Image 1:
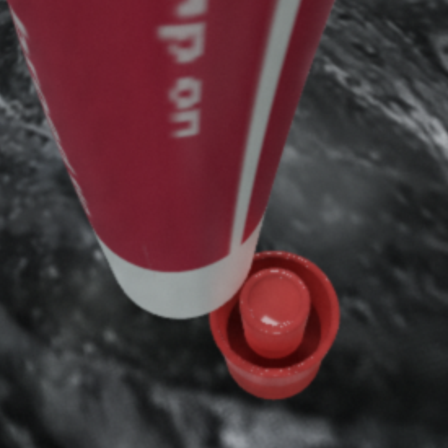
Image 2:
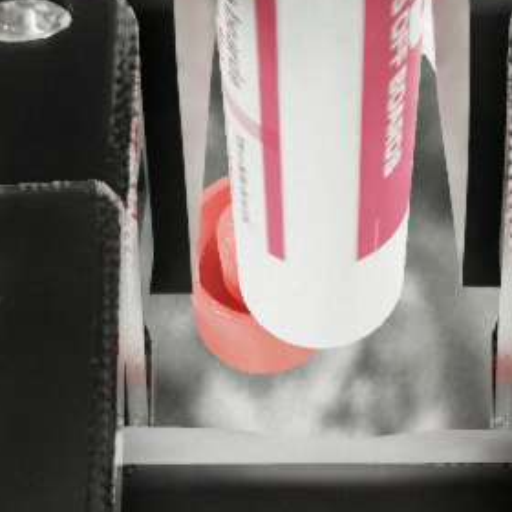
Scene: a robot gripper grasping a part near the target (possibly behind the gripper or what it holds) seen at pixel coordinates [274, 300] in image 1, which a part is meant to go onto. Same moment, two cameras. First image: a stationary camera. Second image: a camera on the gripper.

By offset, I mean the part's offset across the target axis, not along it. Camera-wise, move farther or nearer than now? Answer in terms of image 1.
Nearer
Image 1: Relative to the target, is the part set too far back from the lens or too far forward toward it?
Too far back from the lens, 3.9 mm.
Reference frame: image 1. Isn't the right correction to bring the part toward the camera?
Yes
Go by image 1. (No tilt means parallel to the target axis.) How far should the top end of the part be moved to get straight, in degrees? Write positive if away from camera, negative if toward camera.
+6°
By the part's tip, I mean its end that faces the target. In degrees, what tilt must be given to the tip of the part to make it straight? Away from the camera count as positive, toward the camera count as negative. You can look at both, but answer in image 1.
-6°
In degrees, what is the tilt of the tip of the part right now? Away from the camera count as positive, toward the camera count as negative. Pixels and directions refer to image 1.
+6°
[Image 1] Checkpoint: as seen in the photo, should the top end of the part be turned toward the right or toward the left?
left
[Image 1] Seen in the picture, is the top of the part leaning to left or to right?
right
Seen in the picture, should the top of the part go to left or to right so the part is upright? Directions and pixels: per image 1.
left
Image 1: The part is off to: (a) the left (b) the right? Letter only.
a
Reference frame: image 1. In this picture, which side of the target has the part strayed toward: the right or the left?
It has strayed toward the left.
